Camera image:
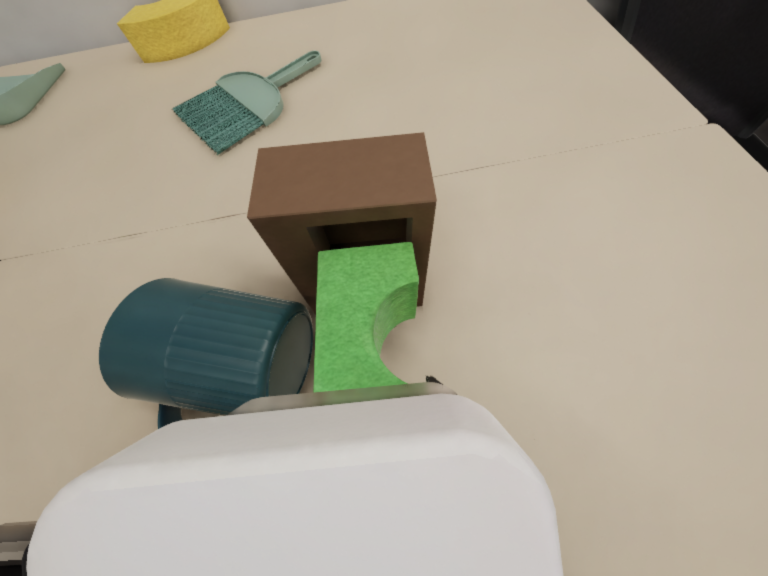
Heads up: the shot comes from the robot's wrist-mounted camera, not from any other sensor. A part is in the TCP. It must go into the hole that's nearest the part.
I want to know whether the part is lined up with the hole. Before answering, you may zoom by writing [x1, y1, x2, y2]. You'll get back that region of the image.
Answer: [260, 140, 500, 380]
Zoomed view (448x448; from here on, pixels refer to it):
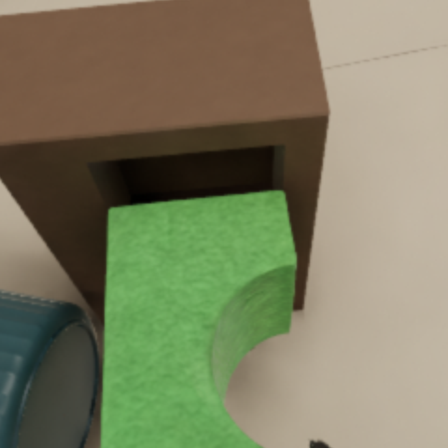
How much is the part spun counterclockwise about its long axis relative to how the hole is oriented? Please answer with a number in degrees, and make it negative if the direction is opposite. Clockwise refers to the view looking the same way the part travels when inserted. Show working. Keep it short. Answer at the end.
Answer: Across its leading end, its midline runs from [127, 249] to [283, 234]
Matched to the hole, that would run from [127, 249] to [283, 235]
So it's rolled about 0°
=> 0
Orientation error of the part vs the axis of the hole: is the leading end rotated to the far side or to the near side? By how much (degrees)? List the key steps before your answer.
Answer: Leading end at [204, 242]
50 mm back along its center line: [214, 394]
If it were straight, that would be at [213, 396]
The difference has a component of 1.5 px to the near side
At about 0.94 px/mm, that's 1.5 / 0.94 = 1.6 mm
Its rear end leans asin(1.6 / 50) = 2° that way, so its leading end points to the far side
=> 2° to the far side
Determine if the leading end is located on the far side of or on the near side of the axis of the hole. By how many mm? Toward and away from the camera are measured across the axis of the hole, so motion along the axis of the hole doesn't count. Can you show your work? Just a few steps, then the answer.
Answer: Leading end at [204, 242], hole at [195, 206]
Gap along the axis ≈ 3.8 mm
Pushed straight in, it lands at [204, 232]
Its miss has a component of 26.2 px to the far side
Scale that way ≈ 1.72 px/mm
Offset = 26.2 / 1.72 = 15.2 mm
=> 15.2 mm to the far side
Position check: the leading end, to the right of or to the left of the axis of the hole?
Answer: right
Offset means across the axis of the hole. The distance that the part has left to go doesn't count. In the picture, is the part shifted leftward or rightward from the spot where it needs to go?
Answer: It's shifted rightward.
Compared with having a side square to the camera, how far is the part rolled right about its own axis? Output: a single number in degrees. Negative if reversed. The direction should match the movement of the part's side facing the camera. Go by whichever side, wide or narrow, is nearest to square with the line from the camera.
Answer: -4
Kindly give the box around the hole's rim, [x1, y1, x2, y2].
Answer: [85, 144, 285, 254]
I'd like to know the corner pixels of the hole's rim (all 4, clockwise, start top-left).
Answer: [85, 162], [285, 144], [281, 240], [127, 254]
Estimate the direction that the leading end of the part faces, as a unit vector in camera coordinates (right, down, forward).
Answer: [-0.07, -0.88, 0.48]
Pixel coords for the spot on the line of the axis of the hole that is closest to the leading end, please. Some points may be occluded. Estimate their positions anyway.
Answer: [196, 217]
